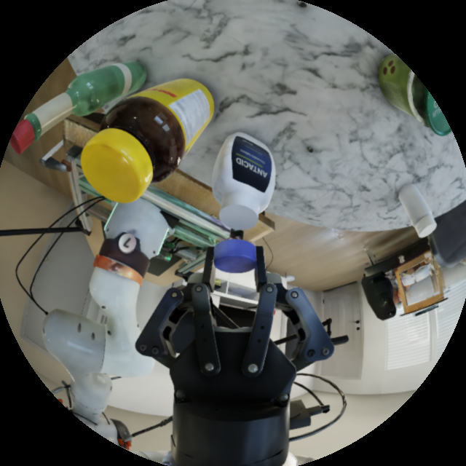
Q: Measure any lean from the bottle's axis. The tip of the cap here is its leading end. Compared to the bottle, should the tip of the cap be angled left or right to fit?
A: Right.

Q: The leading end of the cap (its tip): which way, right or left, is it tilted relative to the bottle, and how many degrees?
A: Left, 6°

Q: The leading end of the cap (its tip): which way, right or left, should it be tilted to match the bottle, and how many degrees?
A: Right, 6°

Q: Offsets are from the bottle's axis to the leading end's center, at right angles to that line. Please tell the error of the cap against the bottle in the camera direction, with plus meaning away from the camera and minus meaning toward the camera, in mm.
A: +19.5 mm

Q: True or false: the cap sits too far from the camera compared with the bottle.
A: True

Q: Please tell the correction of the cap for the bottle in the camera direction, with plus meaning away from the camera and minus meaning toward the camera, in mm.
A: -19.5 mm
